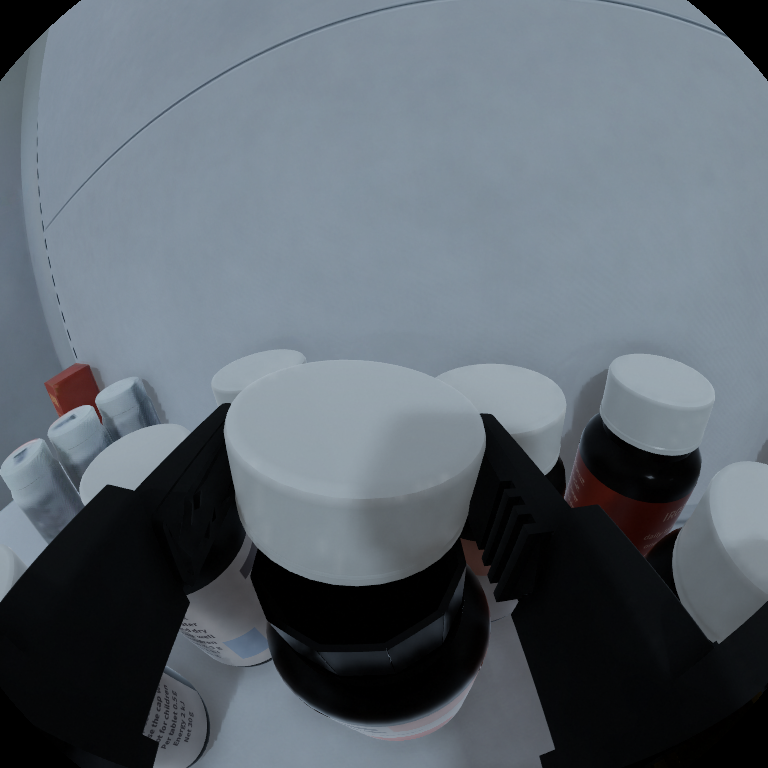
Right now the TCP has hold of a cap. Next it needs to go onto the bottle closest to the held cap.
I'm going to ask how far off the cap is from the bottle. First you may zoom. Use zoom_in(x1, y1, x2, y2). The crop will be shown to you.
zoom_in(200, 380, 570, 750)
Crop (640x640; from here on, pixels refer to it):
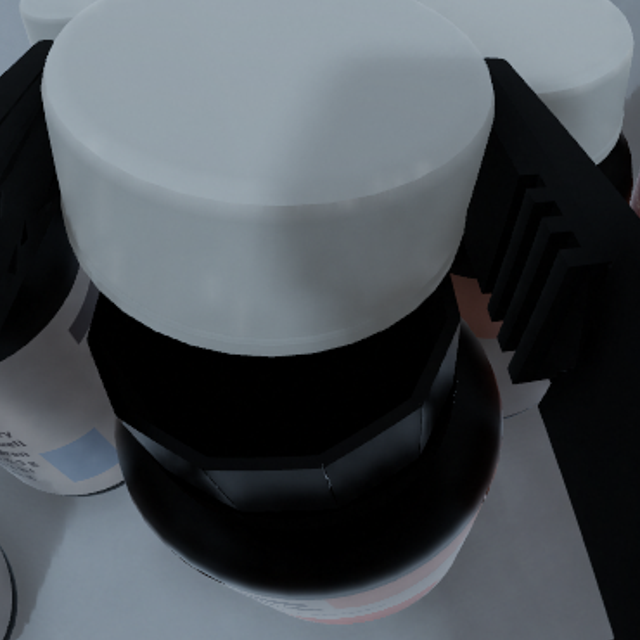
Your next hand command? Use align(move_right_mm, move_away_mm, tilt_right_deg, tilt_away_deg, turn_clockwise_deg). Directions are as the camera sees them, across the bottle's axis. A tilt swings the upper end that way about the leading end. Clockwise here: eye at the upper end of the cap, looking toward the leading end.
align(-3.2, -12.7, -11, 2, 0)
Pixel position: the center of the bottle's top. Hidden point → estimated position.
[266, 301]
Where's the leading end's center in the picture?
[264, 184]
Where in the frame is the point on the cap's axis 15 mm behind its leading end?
[268, 79]
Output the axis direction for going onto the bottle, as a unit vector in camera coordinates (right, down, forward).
[0.11, 0.89, 0.44]
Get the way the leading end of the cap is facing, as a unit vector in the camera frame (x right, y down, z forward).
[-0.08, 0.90, 0.42]
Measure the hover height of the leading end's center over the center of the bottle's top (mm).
6 mm
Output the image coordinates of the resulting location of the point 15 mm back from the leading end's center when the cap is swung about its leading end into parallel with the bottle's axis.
[241, 81]
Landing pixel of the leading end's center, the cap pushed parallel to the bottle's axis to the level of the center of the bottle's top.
[272, 217]
